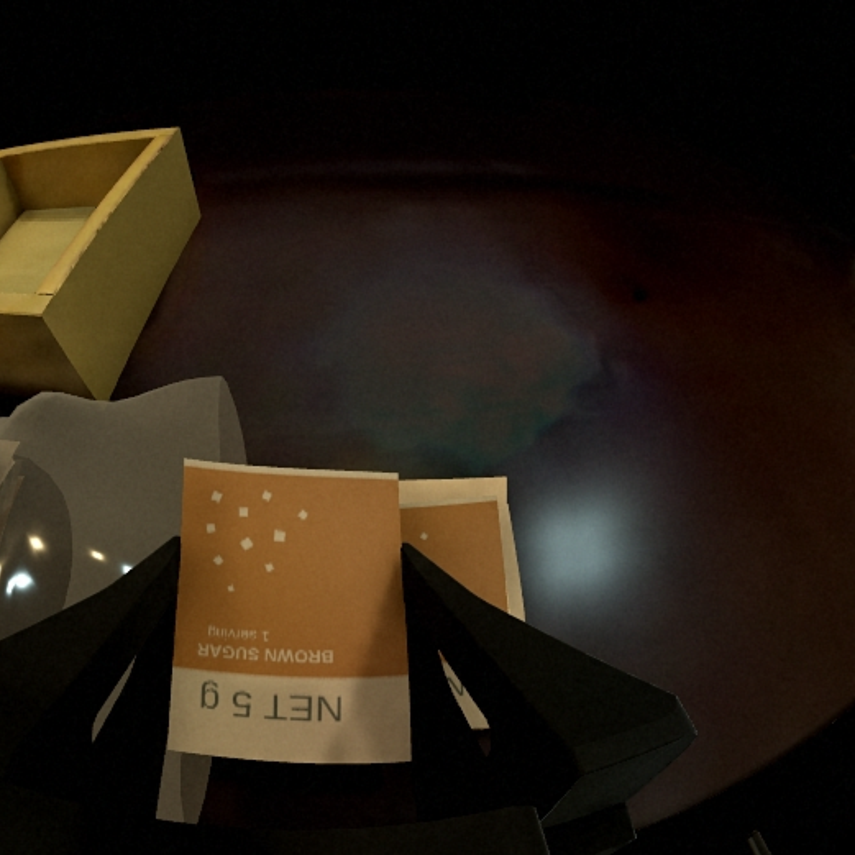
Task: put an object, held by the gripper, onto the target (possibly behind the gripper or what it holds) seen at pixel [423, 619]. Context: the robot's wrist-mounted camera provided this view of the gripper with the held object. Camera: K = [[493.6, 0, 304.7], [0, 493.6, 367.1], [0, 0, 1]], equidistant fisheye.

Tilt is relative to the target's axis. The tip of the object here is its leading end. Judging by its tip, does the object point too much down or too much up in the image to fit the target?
up
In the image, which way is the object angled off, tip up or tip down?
Tip up
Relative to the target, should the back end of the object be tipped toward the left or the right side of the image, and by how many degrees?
Toward the left side, 4.7 degrees
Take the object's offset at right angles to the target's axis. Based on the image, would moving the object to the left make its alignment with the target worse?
Yes
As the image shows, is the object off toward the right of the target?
No
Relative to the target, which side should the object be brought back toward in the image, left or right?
Right
